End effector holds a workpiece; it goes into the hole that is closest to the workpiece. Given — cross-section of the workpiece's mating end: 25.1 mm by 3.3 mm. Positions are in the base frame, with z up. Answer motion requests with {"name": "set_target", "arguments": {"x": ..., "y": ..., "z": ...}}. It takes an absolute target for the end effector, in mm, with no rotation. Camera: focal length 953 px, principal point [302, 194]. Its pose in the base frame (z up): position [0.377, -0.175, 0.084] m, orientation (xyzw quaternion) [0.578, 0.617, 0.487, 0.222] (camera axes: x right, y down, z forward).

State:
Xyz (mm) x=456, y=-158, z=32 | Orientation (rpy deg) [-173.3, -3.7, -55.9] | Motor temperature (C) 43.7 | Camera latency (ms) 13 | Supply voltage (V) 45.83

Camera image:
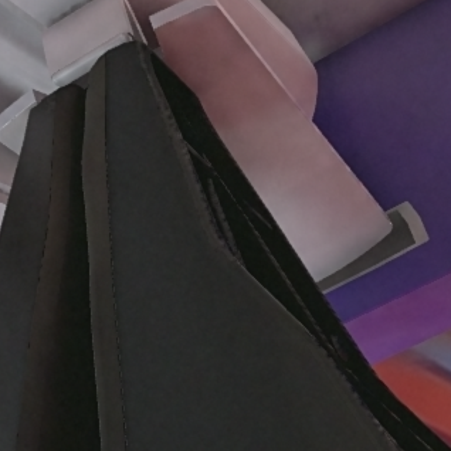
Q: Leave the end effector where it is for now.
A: {"name": "set_target", "arguments": {"x": 456, "y": -158, "z": 32}}
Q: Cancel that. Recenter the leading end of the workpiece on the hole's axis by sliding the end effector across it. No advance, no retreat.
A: {"name": "set_target", "arguments": {"x": 456, "y": -158, "z": 32}}
